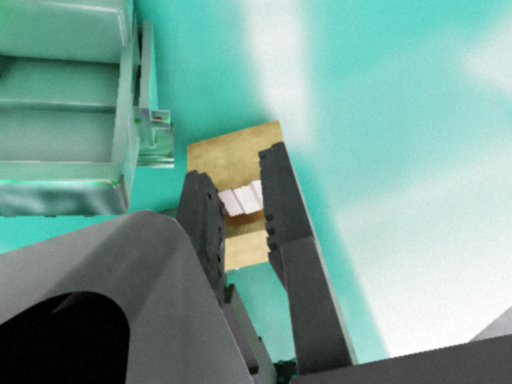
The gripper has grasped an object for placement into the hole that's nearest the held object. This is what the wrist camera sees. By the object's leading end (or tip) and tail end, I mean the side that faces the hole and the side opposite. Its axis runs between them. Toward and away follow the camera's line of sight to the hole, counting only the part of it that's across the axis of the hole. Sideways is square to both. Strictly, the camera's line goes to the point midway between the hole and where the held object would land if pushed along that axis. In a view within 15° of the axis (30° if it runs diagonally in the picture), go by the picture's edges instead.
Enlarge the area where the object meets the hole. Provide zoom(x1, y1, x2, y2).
zoom(180, 140, 360, 320)
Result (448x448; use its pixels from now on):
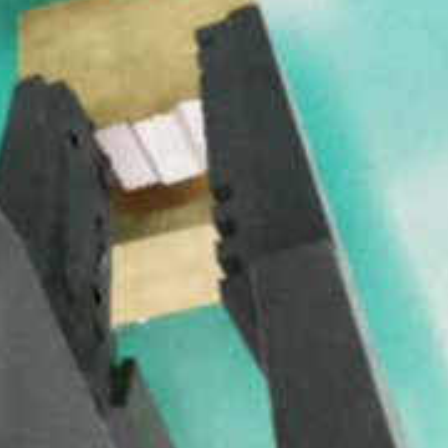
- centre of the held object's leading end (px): [189, 168]
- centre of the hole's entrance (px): [164, 182]
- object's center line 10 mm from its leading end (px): [159, 109]
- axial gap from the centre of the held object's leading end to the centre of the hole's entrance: 12 mm
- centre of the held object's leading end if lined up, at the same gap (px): [137, 131]
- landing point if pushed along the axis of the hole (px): [213, 218]
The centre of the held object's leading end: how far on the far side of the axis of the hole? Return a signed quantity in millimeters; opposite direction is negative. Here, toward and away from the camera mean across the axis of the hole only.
-9
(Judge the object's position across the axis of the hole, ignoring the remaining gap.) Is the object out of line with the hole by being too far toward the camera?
Yes
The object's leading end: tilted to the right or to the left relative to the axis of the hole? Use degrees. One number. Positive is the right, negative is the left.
1
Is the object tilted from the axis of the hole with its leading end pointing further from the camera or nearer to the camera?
nearer
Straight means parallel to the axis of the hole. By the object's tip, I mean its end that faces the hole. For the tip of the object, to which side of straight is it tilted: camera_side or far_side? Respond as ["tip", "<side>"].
["tip", "camera_side"]
